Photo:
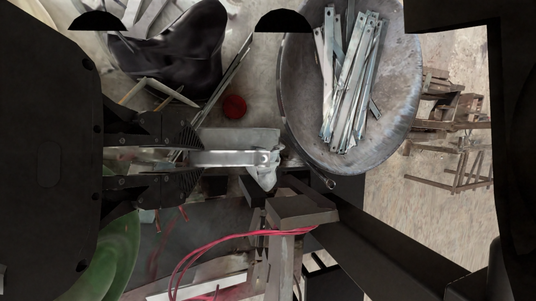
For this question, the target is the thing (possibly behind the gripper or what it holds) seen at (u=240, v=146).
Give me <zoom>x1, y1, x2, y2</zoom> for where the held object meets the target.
<zoom>100, 40, 330, 270</zoom>
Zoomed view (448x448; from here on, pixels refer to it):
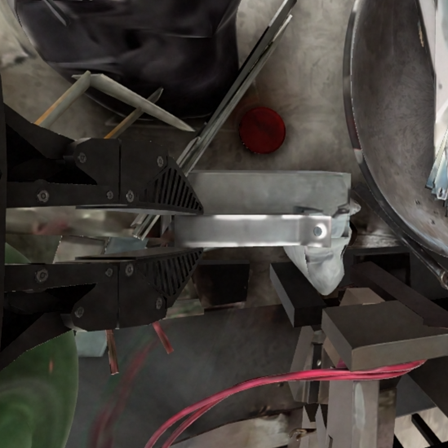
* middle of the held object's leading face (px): x=247, y=225
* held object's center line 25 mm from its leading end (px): x=253, y=227
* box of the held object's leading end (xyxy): [178, 212, 308, 238]
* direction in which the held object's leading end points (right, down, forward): [-0.35, -0.04, 0.94]

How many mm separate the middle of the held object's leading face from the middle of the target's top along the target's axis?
Can't tell exactly from nearly end-on: probably 3 to 31 mm. A side view would help.
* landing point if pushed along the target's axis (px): x=246, y=222
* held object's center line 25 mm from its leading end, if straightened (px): x=251, y=231

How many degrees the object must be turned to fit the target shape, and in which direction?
2° counterclockwise

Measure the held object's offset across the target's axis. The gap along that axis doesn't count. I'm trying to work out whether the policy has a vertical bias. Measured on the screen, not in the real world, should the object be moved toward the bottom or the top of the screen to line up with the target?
Top

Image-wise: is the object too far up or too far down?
Too far down

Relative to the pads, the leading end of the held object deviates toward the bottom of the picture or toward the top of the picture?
up

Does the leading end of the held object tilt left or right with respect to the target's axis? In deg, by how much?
3° left

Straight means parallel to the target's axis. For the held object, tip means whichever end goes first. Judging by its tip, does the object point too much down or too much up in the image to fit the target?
down

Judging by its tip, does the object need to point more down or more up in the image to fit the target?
up
